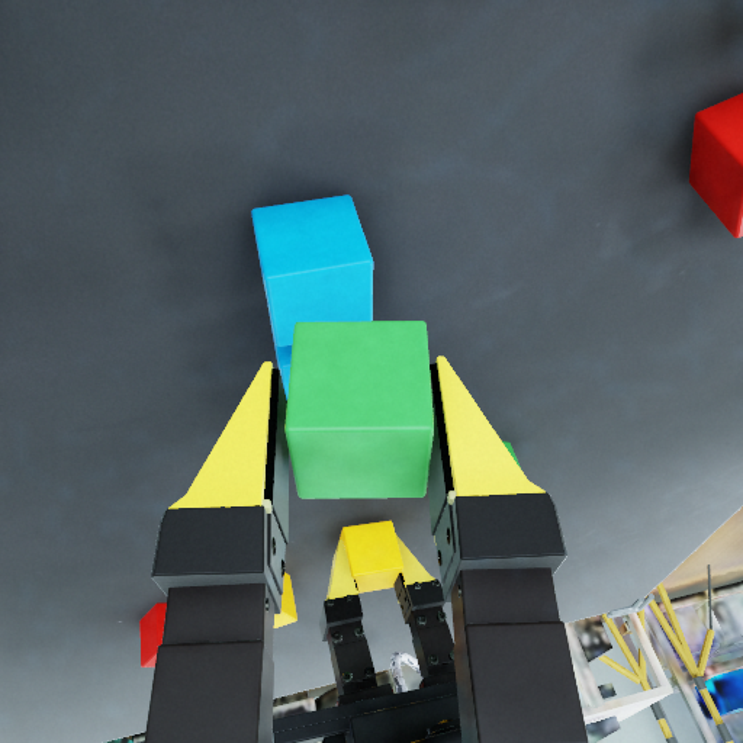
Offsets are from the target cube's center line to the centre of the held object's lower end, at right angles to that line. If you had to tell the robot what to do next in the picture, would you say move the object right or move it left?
I'd say move it left.
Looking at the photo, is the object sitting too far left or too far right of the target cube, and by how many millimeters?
Too far right, 6.0 mm
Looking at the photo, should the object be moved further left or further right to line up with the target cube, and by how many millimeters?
Further left, 6.0 mm
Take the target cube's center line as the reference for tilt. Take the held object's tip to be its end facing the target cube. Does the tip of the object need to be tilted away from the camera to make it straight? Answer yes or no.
no
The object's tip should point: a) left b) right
a
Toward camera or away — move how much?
13.2 mm away from the camera.
